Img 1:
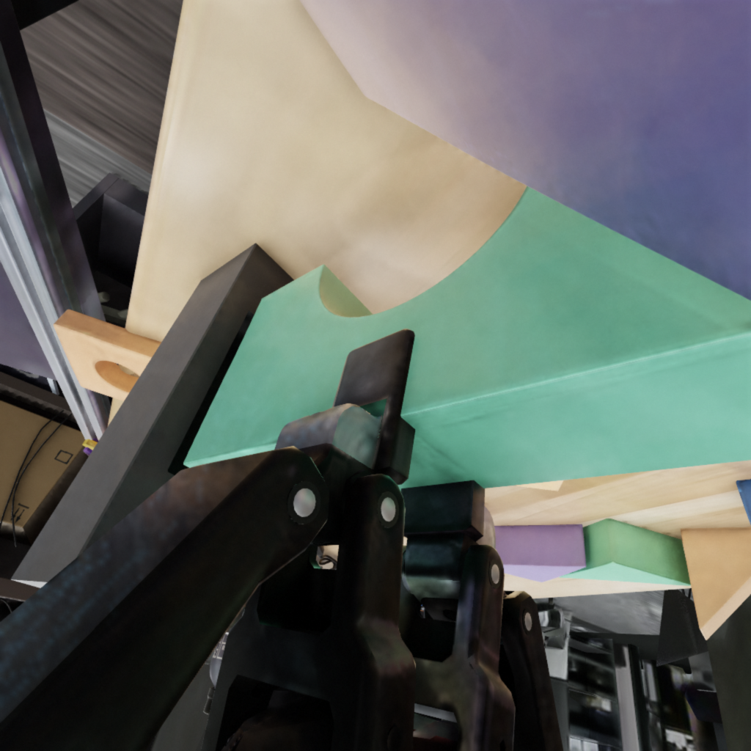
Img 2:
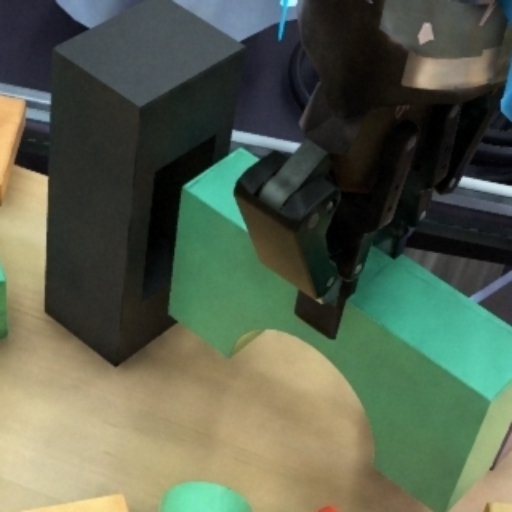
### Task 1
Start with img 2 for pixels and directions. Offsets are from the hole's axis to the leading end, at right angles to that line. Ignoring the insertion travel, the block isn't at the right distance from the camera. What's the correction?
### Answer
Bring it closer to the camera.
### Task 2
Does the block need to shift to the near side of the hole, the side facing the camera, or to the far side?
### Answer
near
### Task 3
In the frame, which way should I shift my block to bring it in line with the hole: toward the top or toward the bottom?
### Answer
bottom
